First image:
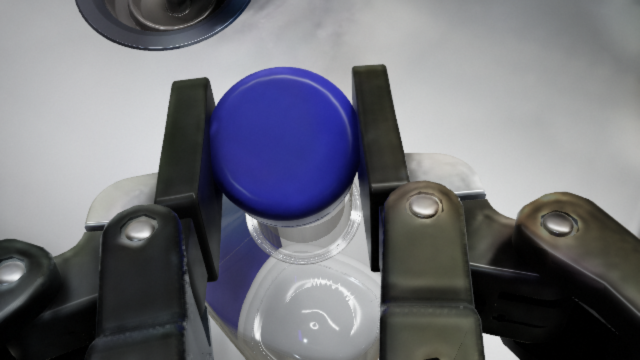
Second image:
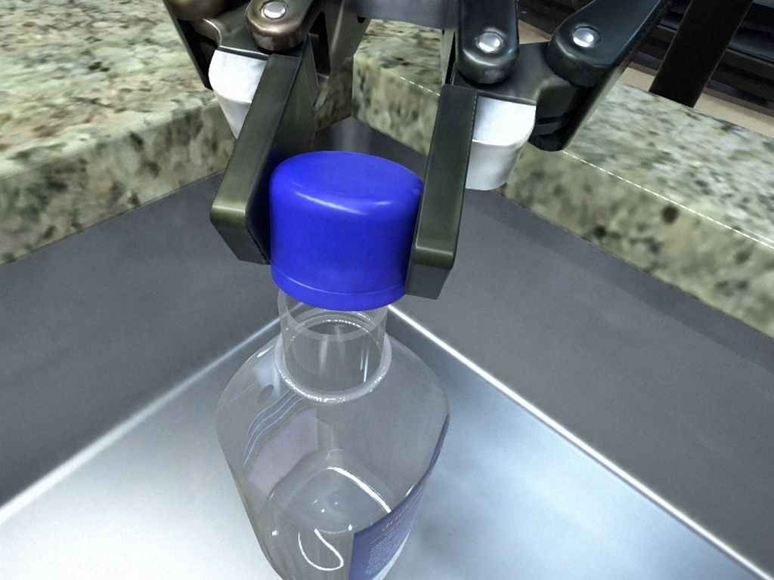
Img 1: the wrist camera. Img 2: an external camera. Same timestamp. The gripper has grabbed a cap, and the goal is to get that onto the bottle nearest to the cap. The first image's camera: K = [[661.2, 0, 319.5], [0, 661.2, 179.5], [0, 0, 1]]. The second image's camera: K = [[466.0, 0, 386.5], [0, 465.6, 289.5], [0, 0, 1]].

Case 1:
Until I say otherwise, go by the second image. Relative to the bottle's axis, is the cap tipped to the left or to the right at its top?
right
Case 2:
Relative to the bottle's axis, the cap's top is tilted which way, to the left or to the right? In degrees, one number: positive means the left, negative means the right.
-3
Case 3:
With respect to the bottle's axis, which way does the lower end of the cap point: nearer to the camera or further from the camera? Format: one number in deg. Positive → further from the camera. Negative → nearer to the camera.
-14
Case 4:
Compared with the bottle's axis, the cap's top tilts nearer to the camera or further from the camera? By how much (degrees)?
14° further
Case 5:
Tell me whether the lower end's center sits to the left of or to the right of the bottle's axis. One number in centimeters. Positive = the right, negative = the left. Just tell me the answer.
+0.17
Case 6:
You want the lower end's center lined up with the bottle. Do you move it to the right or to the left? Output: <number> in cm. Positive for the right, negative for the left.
-0.17
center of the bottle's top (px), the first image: [299, 176]
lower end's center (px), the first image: [288, 160]
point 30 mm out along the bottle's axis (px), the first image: [289, 113]
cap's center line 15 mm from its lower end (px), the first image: [285, 146]
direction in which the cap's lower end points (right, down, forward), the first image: [0.00, 0.15, 0.99]
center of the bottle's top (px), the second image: [334, 297]
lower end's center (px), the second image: [342, 271]
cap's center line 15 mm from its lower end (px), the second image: [348, 206]
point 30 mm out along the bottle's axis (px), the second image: [336, 187]
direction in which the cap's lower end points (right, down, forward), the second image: [-0.13, 0.84, 0.53]
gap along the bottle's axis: 0.89 cm
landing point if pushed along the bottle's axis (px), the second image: [341, 298]
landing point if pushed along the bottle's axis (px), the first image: [291, 176]
